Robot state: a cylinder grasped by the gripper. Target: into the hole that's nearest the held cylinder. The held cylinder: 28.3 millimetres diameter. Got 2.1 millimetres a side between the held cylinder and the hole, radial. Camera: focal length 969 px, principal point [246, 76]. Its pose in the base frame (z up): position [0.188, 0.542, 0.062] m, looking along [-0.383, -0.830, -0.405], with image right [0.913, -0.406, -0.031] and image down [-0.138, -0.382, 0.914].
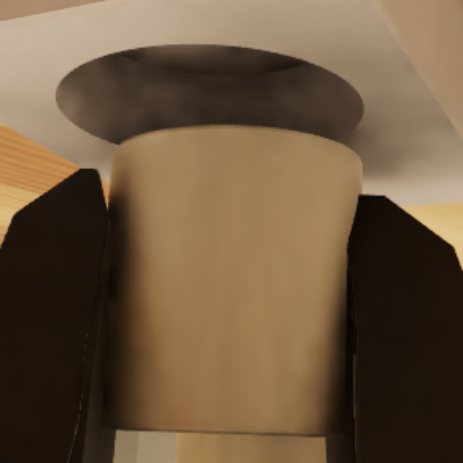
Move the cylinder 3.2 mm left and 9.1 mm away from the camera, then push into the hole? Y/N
No. That move goes the wrong way. Tilt the cylinder's tail end 4° toward the camera, pivoting on its leading end. Shift the cylinder 3.2 mm left and 9.1 mm toward the camera. Then guide it straight in.
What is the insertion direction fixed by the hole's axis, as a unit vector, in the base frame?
[0.00, 0.00, -1.00]
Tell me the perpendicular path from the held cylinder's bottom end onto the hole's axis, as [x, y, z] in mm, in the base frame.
[1.1, 9.6, 0.0]
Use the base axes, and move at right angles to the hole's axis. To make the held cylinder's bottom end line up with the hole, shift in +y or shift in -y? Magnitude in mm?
+y, 9.6 mm
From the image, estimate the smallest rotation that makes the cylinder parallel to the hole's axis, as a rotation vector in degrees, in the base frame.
[-4, 2, 0]
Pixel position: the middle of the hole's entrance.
[210, 110]
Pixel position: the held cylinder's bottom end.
[237, 159]
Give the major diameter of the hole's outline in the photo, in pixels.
307 px
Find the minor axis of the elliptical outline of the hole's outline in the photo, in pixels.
115 px
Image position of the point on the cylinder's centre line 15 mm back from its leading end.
[232, 293]
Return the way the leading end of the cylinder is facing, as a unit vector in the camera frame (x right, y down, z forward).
[0.03, -0.94, 0.34]
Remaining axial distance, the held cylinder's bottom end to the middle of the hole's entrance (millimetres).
2.2 mm
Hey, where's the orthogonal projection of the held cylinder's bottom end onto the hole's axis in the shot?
[209, 130]
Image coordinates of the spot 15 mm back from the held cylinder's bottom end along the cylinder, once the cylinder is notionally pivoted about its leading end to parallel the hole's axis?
[232, 291]
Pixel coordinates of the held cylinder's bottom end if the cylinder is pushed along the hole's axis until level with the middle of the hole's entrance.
[237, 141]
